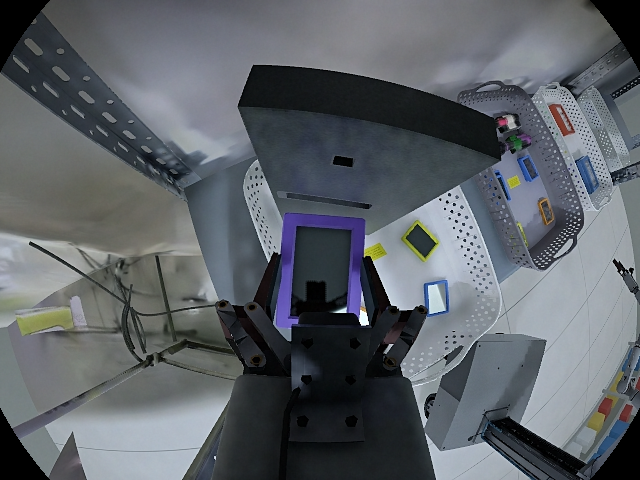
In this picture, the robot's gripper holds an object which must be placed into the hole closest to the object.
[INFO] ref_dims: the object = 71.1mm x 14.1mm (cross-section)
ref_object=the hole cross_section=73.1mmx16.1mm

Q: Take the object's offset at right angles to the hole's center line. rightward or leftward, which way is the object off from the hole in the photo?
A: leftward
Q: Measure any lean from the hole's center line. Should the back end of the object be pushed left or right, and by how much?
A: Left, 3°
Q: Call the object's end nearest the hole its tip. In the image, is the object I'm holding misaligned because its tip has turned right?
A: No
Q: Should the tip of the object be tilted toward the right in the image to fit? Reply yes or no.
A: yes
